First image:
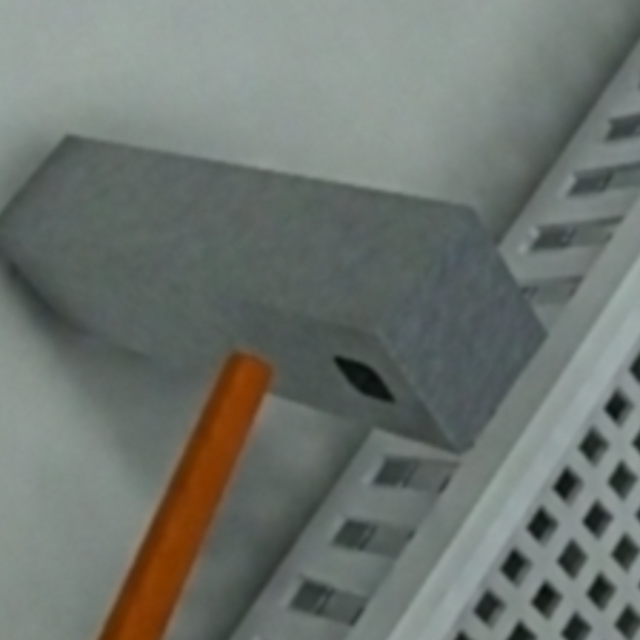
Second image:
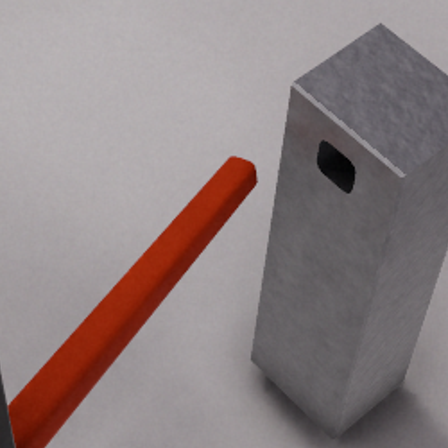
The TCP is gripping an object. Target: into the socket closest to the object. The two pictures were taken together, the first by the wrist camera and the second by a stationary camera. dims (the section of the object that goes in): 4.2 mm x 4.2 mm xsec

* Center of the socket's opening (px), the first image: (364, 379)
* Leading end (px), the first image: (252, 359)
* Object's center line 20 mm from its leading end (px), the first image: (165, 558)
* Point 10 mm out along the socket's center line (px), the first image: (303, 460)
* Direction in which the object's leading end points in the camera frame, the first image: [0.40, -0.91, 0.13]
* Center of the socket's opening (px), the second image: (336, 167)
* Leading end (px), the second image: (245, 168)
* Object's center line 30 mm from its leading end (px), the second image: (103, 335)
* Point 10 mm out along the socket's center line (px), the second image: (275, 210)
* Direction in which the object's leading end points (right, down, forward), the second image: [0.54, -0.62, 0.57]
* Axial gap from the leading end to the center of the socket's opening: 6.1 mm
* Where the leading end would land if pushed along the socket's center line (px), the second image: (280, 143)
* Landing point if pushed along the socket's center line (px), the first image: (290, 310)
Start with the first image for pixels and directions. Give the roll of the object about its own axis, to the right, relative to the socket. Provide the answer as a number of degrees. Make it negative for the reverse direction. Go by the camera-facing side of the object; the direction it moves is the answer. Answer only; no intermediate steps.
-13.1
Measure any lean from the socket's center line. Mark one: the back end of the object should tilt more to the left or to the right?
left
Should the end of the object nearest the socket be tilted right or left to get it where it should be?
right
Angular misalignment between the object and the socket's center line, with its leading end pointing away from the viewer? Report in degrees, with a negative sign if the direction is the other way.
-7.7
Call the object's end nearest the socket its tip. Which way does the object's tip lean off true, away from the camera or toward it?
Toward
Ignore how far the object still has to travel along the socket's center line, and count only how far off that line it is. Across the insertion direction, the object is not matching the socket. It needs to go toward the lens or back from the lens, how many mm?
Back from the lens, 2.7 mm.
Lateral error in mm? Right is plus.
-9.5 mm
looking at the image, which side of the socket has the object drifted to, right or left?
left
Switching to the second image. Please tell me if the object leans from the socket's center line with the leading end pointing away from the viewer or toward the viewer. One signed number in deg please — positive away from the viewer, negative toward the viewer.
+9.8
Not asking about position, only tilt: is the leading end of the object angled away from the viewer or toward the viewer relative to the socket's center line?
Away
